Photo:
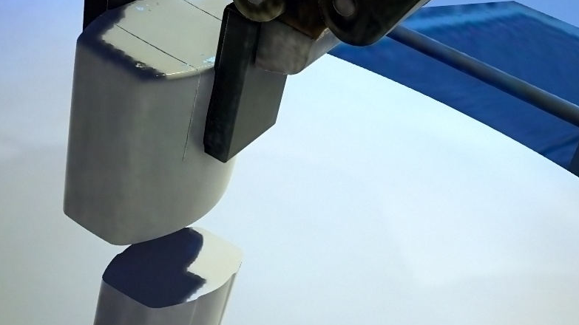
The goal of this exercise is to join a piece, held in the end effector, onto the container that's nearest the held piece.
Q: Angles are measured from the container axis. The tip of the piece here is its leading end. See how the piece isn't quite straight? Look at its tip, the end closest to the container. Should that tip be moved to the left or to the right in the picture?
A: Left
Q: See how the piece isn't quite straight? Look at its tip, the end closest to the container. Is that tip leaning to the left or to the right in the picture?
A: Right
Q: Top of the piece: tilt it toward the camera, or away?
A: Away
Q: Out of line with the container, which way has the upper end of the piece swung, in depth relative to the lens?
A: Toward the lens
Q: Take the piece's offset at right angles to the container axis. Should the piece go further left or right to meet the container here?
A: right
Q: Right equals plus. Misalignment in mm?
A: -10.1 mm
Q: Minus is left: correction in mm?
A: 10.1 mm
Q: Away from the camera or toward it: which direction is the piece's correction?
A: Toward the camera.
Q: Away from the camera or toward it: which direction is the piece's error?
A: Away from the camera.
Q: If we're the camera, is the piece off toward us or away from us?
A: away from us
